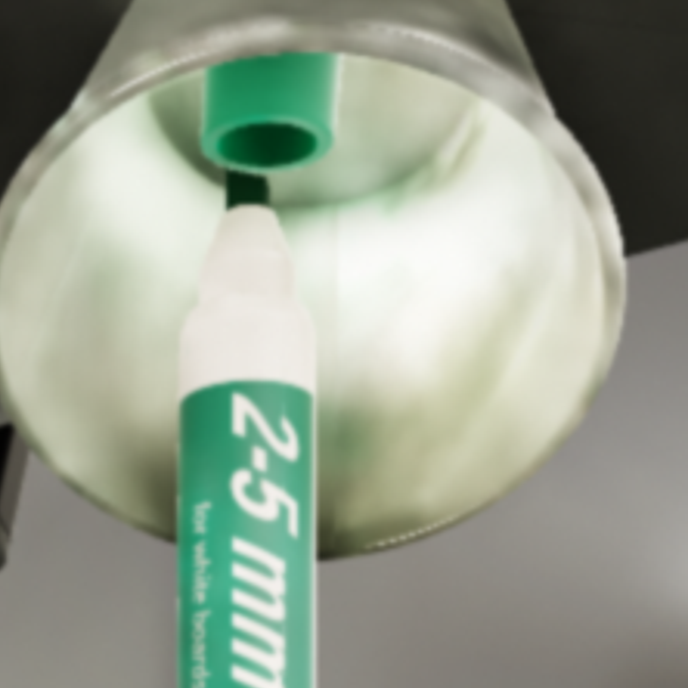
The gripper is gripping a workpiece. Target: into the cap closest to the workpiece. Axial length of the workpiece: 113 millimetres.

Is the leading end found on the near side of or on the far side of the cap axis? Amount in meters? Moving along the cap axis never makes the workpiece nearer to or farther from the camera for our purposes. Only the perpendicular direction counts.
Far side, 0.0036 m
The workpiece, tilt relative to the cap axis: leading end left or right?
Left
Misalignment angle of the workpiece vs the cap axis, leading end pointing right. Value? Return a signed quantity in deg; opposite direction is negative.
-2
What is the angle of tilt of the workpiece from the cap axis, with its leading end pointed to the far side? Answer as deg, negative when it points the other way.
6
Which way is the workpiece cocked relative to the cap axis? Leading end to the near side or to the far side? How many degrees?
Far side, 6°
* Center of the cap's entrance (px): [266, 145]
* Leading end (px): [242, 170]
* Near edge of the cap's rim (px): [268, 122]
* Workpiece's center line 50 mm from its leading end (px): [240, 557]
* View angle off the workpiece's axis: 61°
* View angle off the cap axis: 66°
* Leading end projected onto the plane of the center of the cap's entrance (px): [243, 158]
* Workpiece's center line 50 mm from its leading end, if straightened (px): [224, 566]
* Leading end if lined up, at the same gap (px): [266, 157]
